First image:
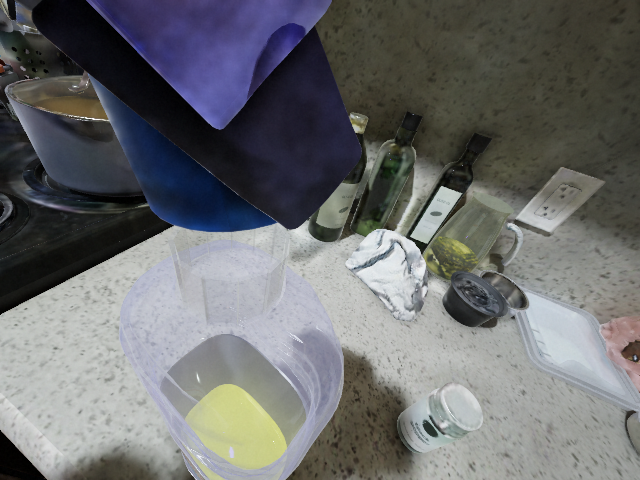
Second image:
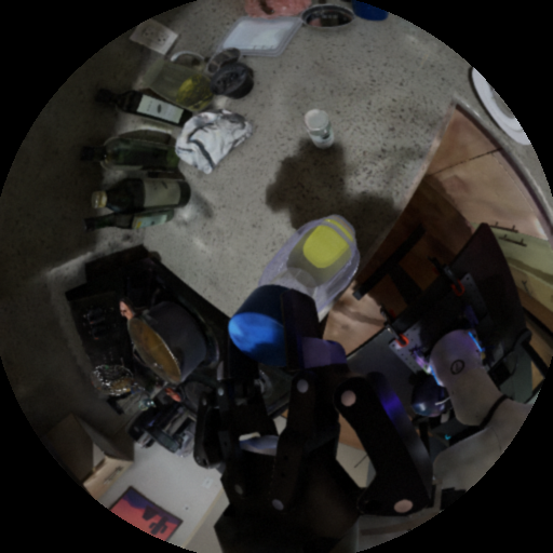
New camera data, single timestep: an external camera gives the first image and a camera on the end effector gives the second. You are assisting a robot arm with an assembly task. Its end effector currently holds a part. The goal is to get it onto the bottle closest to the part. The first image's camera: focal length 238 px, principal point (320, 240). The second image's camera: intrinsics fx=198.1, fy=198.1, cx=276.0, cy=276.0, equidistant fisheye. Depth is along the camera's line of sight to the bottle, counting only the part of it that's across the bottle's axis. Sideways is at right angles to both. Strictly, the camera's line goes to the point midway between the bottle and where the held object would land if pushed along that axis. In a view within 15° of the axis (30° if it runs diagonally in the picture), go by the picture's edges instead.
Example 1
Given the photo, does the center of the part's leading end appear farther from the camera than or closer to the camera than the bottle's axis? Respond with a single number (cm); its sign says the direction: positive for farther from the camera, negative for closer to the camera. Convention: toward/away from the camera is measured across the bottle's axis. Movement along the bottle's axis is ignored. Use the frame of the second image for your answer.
-0.24
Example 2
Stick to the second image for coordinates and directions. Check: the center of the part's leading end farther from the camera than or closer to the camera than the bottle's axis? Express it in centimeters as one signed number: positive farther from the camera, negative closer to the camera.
-0.24
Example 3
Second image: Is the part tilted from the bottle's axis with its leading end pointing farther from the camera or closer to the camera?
Closer
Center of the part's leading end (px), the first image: (241, 187)
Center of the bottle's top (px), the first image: (234, 237)
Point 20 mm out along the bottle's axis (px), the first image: (235, 180)
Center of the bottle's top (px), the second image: (286, 301)
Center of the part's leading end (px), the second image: (279, 312)
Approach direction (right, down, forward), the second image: [0.34, -0.32, 0.88]
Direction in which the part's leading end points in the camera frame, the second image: [0.35, -0.49, 0.80]
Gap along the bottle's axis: 1.90 cm
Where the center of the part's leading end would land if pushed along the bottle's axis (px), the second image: (288, 299)
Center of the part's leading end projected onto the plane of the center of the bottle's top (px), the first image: (240, 241)
